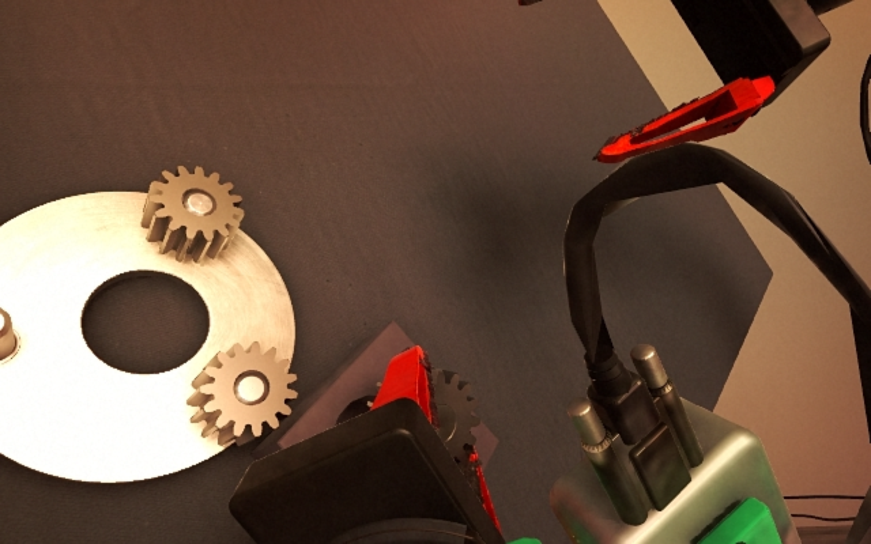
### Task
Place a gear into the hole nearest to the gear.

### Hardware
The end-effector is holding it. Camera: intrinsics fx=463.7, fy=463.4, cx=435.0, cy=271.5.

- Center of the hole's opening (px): [376, 443]
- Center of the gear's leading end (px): [407, 411]
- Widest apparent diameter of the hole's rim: 101 px
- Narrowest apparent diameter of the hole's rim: 84 px
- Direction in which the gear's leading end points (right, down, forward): [-0.58, 0.05, 0.82]
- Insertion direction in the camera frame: [-0.59, 0.41, 0.70]
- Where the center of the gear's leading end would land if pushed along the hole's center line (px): [375, 423]
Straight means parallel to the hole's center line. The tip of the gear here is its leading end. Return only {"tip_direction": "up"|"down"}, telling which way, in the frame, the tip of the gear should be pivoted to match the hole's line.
{"tip_direction": "down"}
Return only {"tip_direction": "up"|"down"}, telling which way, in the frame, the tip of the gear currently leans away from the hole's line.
{"tip_direction": "up"}
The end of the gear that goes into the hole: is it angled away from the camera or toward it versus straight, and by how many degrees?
Away from the camera, 7°
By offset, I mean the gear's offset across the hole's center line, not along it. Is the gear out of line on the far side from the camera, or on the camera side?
On the far side from the camera, 2.2 mm.
